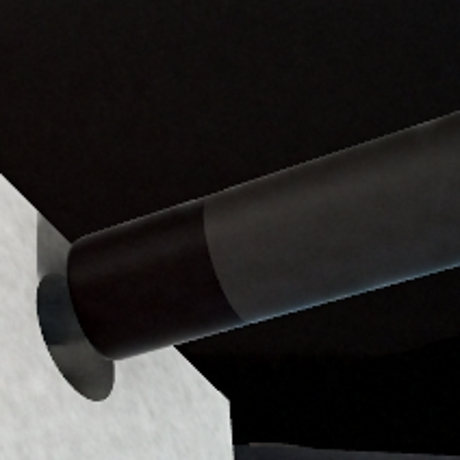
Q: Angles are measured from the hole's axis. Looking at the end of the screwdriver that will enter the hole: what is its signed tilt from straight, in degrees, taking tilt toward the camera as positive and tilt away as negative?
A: 3°
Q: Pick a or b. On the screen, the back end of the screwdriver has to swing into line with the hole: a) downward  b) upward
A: b
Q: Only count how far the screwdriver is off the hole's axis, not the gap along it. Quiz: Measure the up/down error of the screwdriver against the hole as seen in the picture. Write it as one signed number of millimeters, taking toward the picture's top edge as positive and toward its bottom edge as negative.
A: +3.3 mm
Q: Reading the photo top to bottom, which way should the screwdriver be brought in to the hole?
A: Toward the bottom
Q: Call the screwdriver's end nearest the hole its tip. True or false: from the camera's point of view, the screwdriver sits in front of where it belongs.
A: False
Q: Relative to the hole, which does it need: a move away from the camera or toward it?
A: toward
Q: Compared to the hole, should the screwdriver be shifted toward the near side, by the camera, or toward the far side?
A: Toward the near side, 3.1 mm.
